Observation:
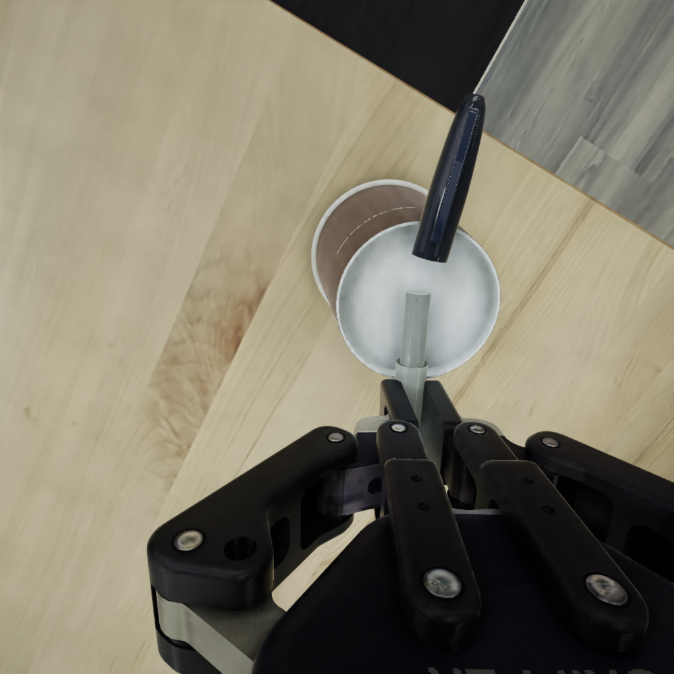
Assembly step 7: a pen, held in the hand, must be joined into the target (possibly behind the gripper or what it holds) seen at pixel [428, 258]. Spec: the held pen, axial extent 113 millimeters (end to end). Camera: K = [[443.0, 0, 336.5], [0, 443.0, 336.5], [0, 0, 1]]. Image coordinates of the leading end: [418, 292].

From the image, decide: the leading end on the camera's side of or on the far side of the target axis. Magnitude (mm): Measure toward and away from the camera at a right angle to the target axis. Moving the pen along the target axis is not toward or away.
Hard to tell from this view: probably between 1.0 mm to the camera's side and 13.0 mm to the far side. A closer look or another angle would help.
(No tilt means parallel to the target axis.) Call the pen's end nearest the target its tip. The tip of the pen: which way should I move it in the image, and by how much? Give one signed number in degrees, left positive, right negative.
-11°
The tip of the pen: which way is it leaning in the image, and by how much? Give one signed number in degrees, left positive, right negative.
11°
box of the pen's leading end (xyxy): [405, 290, 431, 294]
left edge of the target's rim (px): [414, 254]
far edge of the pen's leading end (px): [419, 290]
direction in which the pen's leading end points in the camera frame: [0.04, -0.96, -0.29]
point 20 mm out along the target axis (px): [412, 313]
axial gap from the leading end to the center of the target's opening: 12.8 mm
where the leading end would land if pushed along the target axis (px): [428, 257]
